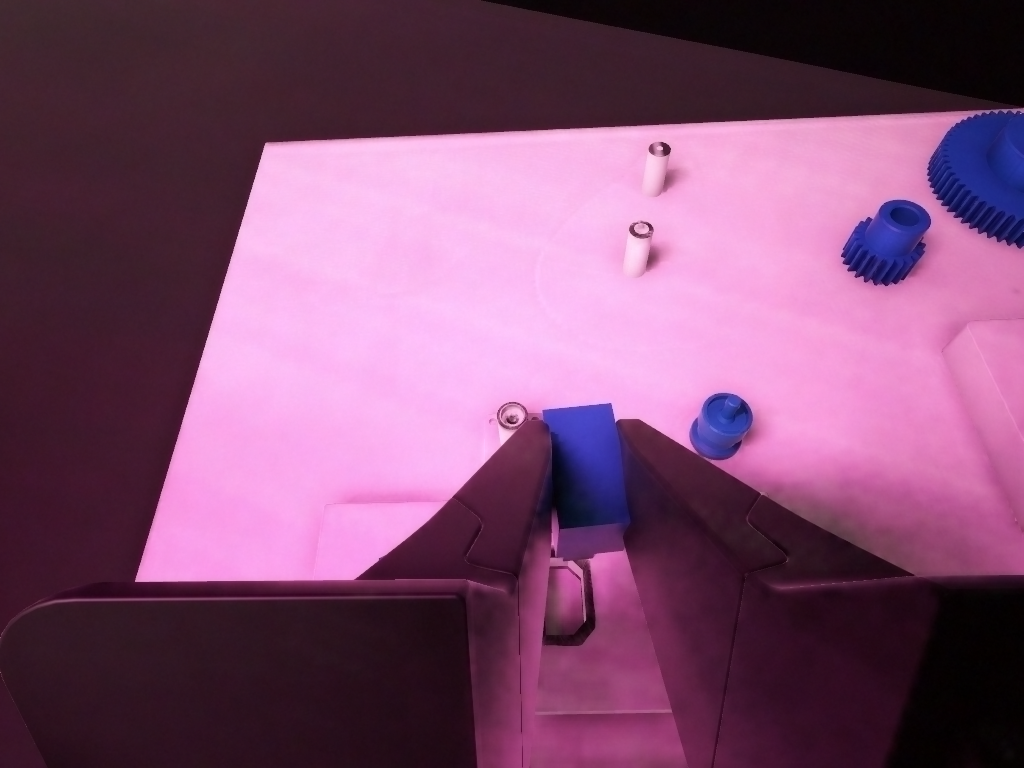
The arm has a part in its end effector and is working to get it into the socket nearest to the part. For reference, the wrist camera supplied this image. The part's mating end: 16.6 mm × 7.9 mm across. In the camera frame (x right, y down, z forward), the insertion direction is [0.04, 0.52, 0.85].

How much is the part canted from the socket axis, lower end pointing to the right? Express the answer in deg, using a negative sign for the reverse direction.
-0.9

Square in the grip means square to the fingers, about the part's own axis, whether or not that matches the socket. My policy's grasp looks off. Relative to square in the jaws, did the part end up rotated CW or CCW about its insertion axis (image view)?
CCW

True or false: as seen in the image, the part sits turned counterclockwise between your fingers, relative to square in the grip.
True

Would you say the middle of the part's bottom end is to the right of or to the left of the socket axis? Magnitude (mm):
Right, 1.8 mm

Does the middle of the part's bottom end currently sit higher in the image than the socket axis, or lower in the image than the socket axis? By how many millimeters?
Higher, 7.4 mm

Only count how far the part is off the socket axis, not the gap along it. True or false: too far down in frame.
False

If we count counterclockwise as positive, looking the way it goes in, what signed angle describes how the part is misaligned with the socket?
4.9°
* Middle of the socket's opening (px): x=564, y=594
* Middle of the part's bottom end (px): x=576, y=517
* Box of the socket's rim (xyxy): [543, 556, 586, 635]
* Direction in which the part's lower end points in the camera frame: [0.03, 0.52, 0.85]

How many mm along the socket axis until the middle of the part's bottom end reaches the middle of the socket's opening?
Unclear when looking along the axis: roughly 22 to 39 mm. A side view would help.
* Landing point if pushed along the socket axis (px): x=570, y=563
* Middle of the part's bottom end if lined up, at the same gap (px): x=569, y=554
